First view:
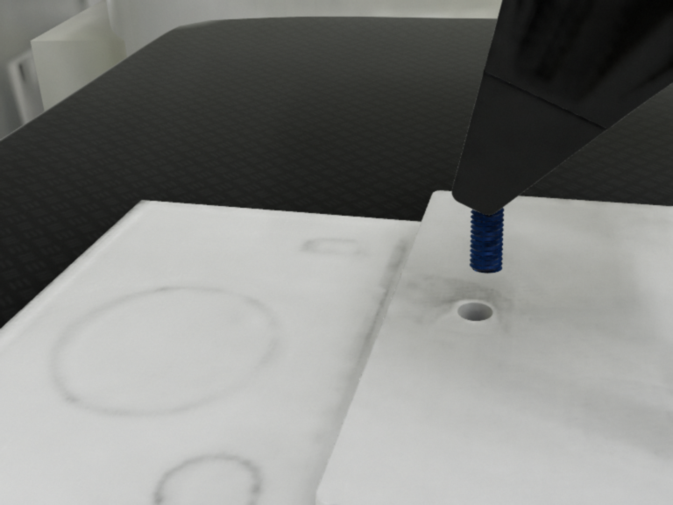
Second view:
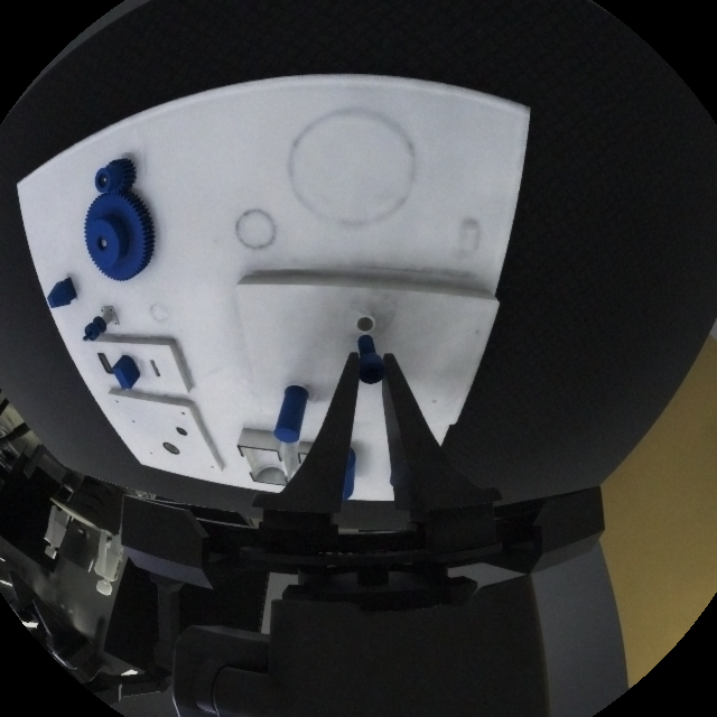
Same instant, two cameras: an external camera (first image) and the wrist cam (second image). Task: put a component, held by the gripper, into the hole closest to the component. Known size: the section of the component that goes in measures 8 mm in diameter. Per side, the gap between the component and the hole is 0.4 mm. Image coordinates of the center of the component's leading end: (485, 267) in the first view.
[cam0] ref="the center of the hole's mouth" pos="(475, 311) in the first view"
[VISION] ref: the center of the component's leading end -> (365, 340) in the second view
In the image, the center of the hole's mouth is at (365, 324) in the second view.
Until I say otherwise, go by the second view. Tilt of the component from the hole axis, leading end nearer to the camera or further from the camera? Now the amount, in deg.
further, 1°
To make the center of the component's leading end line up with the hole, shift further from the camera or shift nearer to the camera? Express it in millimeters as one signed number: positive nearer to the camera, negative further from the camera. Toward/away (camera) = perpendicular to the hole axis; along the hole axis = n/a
2.2
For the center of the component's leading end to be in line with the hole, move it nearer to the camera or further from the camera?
nearer
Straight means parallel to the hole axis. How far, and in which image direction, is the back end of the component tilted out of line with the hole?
7° to the right
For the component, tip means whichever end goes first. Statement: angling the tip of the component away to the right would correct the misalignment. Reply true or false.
true
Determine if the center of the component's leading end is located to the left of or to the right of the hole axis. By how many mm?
right, 0.2 mm
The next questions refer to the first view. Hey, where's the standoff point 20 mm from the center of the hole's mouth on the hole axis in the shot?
(478, 242)
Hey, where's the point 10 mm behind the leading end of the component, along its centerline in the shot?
(486, 229)
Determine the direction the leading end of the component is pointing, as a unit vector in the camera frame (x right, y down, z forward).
[0.04, 0.94, 0.35]
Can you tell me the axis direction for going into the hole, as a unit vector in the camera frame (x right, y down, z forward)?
[0.04, 0.89, 0.46]
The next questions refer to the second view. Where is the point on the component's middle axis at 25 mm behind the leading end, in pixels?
(371, 370)
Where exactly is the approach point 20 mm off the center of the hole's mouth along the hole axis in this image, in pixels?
(364, 344)
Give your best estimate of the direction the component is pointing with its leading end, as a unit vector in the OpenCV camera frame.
[-0.09, -0.59, 0.80]
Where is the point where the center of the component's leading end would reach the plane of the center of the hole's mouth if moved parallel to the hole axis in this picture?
(365, 327)
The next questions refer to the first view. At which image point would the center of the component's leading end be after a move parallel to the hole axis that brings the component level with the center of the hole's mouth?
(483, 311)
